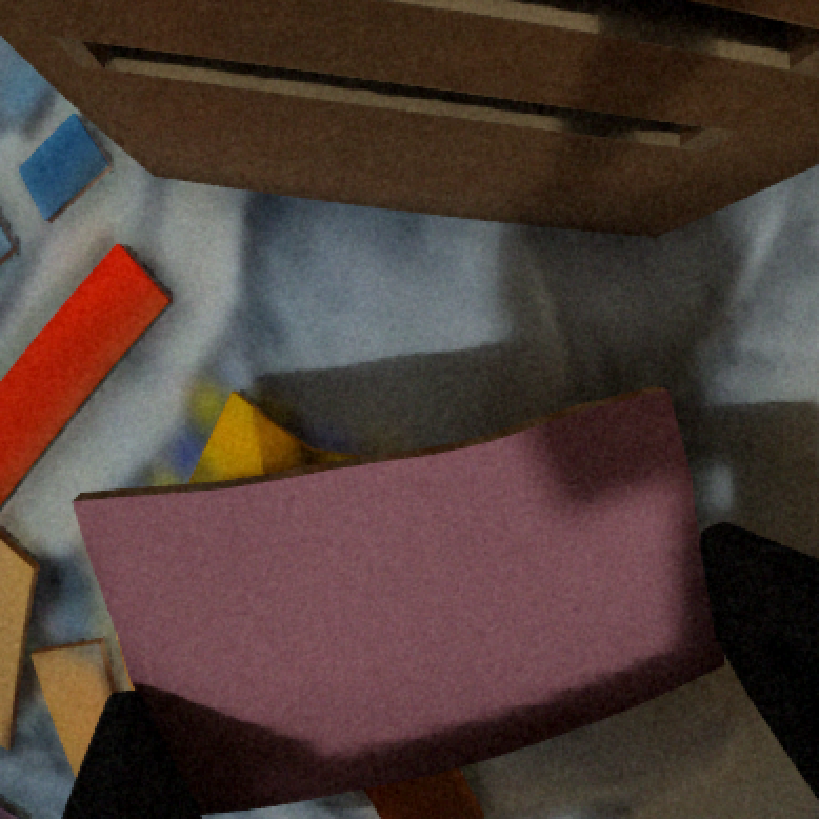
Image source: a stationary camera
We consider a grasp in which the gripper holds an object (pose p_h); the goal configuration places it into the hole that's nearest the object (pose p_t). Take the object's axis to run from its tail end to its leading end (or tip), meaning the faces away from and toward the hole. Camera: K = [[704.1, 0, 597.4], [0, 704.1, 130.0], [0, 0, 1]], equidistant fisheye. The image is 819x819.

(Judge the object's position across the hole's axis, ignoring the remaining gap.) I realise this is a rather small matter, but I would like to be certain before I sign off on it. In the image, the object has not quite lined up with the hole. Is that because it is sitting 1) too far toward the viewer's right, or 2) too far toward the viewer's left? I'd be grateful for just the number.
1

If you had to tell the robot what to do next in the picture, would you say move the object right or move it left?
I'd say move it left.

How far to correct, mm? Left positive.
3 mm

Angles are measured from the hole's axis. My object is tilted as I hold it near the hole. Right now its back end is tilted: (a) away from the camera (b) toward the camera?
a

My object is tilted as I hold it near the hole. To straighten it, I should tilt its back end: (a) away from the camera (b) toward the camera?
b

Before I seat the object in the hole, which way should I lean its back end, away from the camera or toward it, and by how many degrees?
Toward the camera, by 6.2 degrees.

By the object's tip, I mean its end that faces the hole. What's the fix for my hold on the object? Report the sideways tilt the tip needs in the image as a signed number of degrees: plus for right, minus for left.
15.2°

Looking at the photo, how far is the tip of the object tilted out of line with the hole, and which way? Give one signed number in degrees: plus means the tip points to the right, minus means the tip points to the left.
-15.2°

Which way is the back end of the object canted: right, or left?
It's canted right.
